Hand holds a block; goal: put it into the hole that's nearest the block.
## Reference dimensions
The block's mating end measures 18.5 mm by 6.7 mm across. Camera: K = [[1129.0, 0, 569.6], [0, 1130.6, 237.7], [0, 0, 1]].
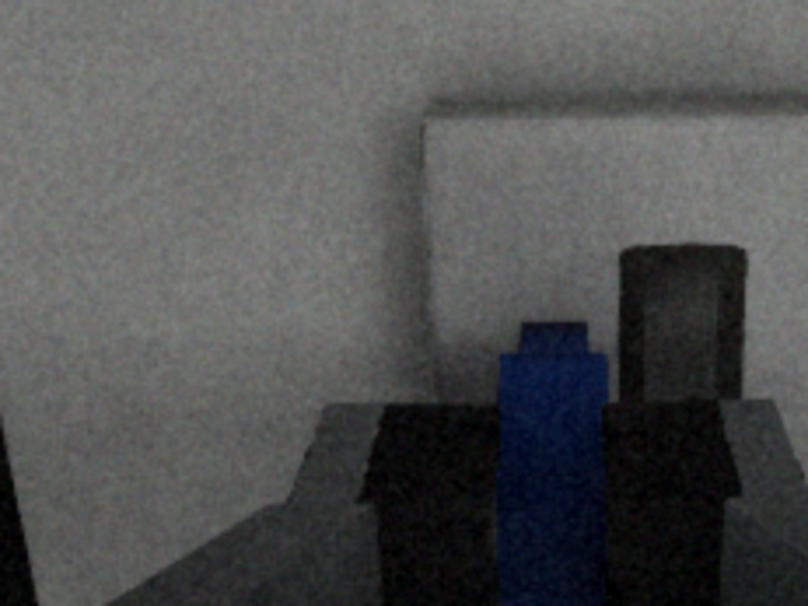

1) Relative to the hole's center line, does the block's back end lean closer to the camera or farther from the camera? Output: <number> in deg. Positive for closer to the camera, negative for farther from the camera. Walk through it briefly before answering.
Leading end at (553, 404)
20 mm back along its center line: (552, 518)
If it were straight, that would be at (547, 514)
The difference has a component of 4.3 px farther from the camera
At about 10.16 px/mm, that's 4.3 / 10.16 = 0.4 mm
Its back end leans asin(0.4 / 20) = 1° that way, so its leading end points closer to the camera
So: -1
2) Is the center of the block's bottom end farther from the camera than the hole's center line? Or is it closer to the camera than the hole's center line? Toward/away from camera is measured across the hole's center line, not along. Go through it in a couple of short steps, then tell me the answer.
Leading end at (553, 404), hole at (681, 359)
Gap along the axis ≈ 0.5 mm
Pushed straight in, it lands at (554, 401)
Its miss has a component of 35.4 px farther from the camera
Scale that way ≈ 8.9 px/mm
Offset = 35.4 / 8.9 = 4.0 mm
So: farther
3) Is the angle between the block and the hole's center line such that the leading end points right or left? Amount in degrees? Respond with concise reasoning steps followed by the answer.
Leading end at (553, 404)
20 mm back along its center line: (552, 518)
If it were straight, that would be at (547, 514)
The difference has a component of 4.6 px right
At about 11.73 px/mm, that's 4.6 / 11.73 = 0.4 mm
Its back end leans asin(0.4 / 20) = 1° that way, so its leading end points left
So: left, 1 degree
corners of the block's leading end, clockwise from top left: (520, 321), (587, 321), (585, 482), (521, 482)
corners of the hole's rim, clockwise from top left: (644, 269), (721, 268), (715, 444), (643, 445)
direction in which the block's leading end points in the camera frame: [-0.01, -0.35, 0.94]
